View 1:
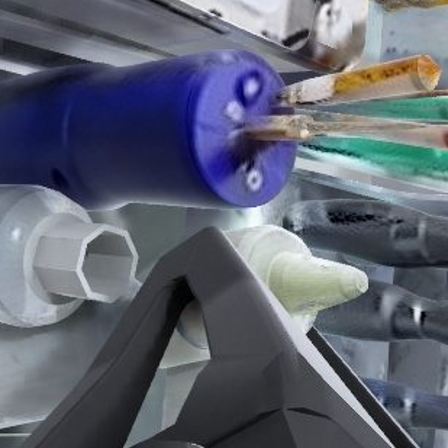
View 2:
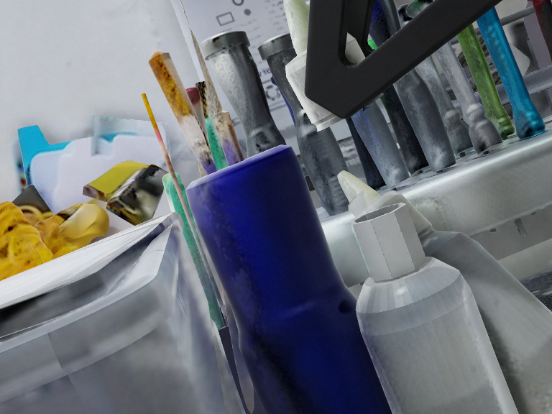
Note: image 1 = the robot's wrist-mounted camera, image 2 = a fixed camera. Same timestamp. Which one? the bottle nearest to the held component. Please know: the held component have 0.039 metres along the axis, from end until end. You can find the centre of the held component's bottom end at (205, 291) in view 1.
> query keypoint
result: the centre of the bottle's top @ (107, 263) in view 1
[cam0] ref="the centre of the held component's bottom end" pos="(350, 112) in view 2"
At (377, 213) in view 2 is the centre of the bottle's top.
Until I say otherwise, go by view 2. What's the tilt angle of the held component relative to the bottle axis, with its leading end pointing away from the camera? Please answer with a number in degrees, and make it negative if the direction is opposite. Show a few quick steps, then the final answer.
If it were straight, the held component would be seen about 90° from end-on
It's seen about 86° from end-on
Its back end leans 90 - 86 = 4° towards the camera, so its leading end points away from the camera
Answer: 4

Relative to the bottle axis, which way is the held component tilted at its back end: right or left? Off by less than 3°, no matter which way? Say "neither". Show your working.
Leading end at (350, 112)
30 mm back along its center line: (301, 23)
If it were straight, that would be at (314, 17)
The difference has a component of 14.2 px left
At about 3.42 px/mm, that's 14.2 / 3.42 = 4.2 mm
Its back end leans asin(4.2 / 30) = 8° that way, so its leading end points right
Answer: Left

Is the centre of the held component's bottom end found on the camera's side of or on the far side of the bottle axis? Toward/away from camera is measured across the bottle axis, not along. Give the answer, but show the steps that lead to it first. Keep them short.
View 2: leading end at (350, 112), bottle at (377, 213)
View 1: leading end at (205, 291), bottle at (107, 263)
Let g be the gap along the axis, d the offset away from view 2's camera, and s the offset to the right in view 2
s ≈ 2.9 mm
In view 2 it looks 31.1 mm out along the axis: 0.99 g + 0.14 d = 31.1
In view 1 it looks 20.6 mm out along the axis: 0.61 g + 0.77 d - 0.2 s = 20.6
Solving: g = 31.0 mm, d = 3.0 mm
Answer: Far side
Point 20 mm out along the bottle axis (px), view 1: (164, 269)
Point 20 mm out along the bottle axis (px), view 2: (354, 151)
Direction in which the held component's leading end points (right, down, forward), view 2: [0.49, 0.86, 0.13]
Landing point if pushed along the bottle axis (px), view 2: (386, 208)
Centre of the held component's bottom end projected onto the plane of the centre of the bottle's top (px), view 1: (113, 280)

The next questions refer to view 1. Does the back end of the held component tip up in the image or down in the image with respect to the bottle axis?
Up

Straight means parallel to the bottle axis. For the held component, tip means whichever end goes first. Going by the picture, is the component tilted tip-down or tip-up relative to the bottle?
tip-down
